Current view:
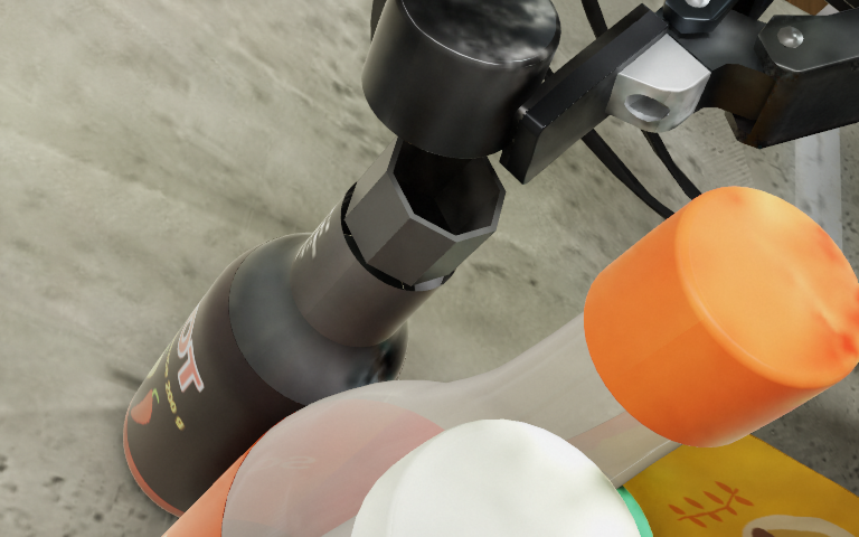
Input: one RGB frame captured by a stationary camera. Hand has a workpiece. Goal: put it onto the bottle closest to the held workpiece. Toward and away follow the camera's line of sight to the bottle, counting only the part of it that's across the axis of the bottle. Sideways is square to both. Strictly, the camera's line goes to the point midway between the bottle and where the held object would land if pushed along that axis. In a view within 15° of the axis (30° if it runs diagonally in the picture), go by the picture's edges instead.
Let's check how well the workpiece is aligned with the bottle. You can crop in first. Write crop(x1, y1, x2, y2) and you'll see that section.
crop(170, 0, 560, 390)
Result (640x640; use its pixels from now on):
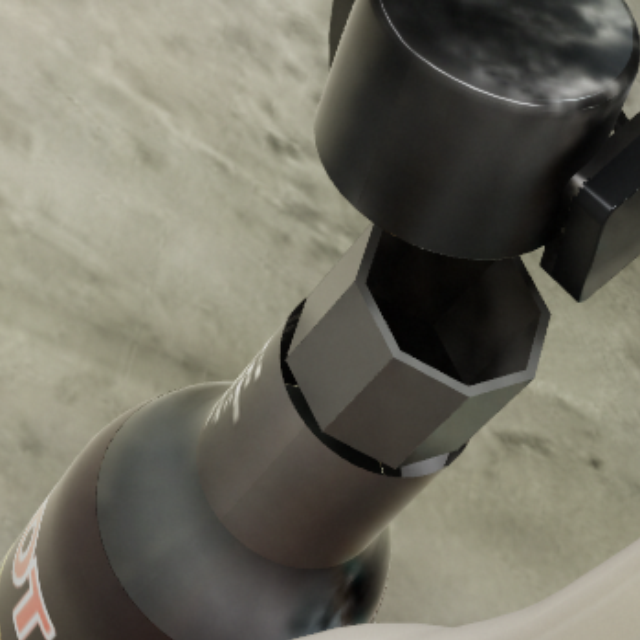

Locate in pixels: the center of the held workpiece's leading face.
[445, 159]

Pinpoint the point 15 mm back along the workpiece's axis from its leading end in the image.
[485, 66]

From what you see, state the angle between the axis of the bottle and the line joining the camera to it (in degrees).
43

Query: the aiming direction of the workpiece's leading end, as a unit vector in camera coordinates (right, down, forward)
[-0.30, 0.62, 0.73]

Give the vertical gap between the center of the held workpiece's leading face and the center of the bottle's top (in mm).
19.1

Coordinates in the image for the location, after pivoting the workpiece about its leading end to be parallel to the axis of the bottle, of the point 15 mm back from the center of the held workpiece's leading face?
[507, 88]

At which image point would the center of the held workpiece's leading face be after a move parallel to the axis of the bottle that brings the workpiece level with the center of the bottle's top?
[374, 241]

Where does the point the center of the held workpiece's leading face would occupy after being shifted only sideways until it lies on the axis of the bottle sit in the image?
[530, 218]

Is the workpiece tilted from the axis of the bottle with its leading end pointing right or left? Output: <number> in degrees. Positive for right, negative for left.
+14

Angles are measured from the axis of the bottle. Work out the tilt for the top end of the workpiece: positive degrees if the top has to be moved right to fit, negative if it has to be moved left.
+14°

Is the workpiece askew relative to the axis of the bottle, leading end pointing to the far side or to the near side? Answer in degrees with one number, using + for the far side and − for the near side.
-3

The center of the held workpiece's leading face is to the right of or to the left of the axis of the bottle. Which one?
Left

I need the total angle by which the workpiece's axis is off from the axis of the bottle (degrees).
14
